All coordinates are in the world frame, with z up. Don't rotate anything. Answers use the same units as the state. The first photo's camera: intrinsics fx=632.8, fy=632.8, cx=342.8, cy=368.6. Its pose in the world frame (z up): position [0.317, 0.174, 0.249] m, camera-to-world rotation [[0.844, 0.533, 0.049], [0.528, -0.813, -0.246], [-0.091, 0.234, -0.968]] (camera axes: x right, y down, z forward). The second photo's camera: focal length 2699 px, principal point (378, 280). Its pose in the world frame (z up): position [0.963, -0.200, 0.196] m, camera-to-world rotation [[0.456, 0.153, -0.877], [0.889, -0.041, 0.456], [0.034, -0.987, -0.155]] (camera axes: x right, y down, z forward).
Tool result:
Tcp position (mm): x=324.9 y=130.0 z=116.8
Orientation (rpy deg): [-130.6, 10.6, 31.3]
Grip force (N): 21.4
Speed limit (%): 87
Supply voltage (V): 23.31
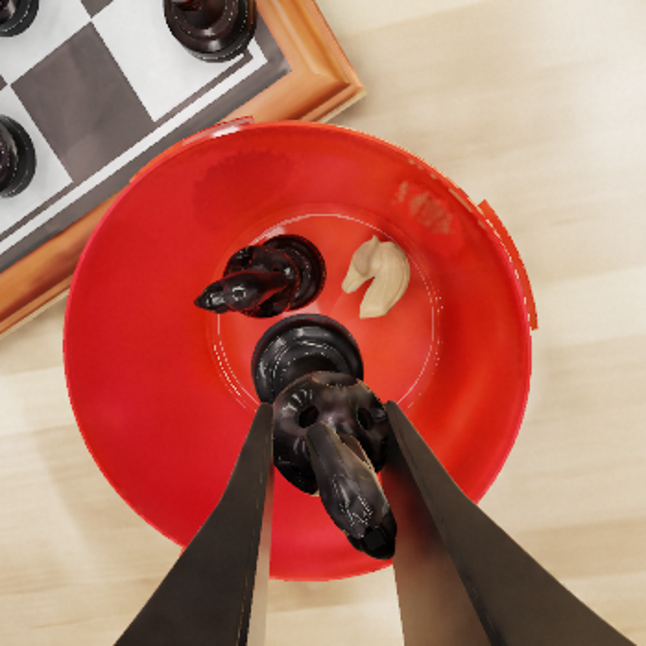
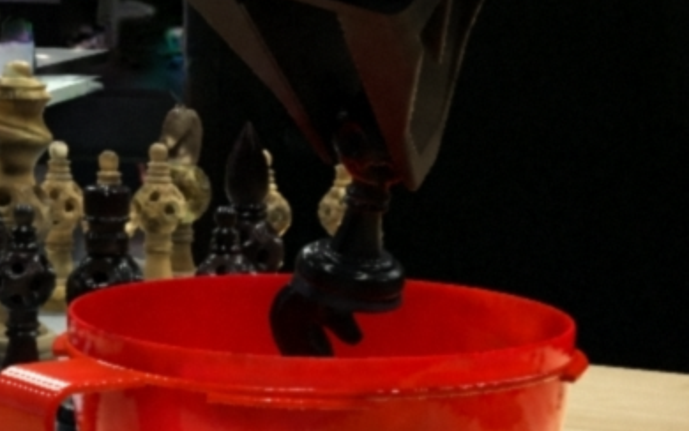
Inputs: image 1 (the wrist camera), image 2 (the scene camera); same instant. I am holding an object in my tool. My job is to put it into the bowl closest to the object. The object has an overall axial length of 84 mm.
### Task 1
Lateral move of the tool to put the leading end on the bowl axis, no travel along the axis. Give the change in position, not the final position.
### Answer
x=-3.8 y=-5.3 z=0.0
